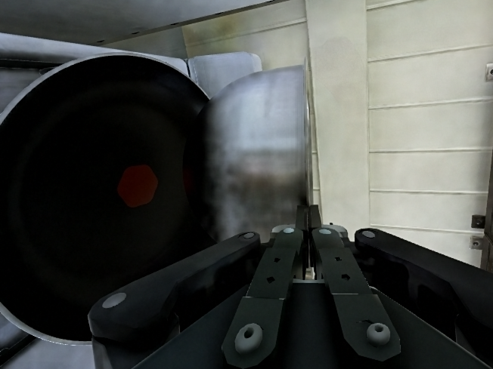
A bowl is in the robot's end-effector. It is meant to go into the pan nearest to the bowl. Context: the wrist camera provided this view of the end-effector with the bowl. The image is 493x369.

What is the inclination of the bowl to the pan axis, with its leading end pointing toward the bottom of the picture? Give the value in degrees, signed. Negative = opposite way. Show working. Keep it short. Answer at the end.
Leading end at (208, 167)
50 mm back along its center line: (252, 165)
If it were straight, that would be at (248, 166)
The difference has a component of 0.9 px toward the top of the picture
At about 0.92 px/mm, that's 0.9 / 0.92 = 1.0 mm
Its tail end leans asin(1.0 / 50) = 1° that way, so its leading end points toward the bottom of the picture
So: 1
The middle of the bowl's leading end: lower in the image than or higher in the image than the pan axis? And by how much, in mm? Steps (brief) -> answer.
Leading end at (208, 167), pan at (168, 185)
Gap along the axis ≈ 33.2 mm
Pushed straight in, it lands at (184, 167)
Its miss has a component of 18.3 px toward the top of the picture
Scale that way ≈ 0.9 px/mm
Offset = 18.3 / 0.9 = 20.3 mm
So: higher, 20.3 mm
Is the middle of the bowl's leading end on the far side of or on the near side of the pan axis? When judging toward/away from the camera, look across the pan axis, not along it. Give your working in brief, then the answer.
Leading end at (208, 167), pan at (168, 185)
Gap along the axis ≈ 33.2 mm
Pushed straight in, it lands at (184, 167)
Its miss has a component of 14.9 px to the far side
Scale that way ≈ 0.69 px/mm
Offset = 14.9 / 0.69 = 21.6 mm
So: far side
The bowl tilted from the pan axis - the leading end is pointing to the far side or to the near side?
near side
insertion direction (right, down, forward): [-0.95, 0.03, 0.30]
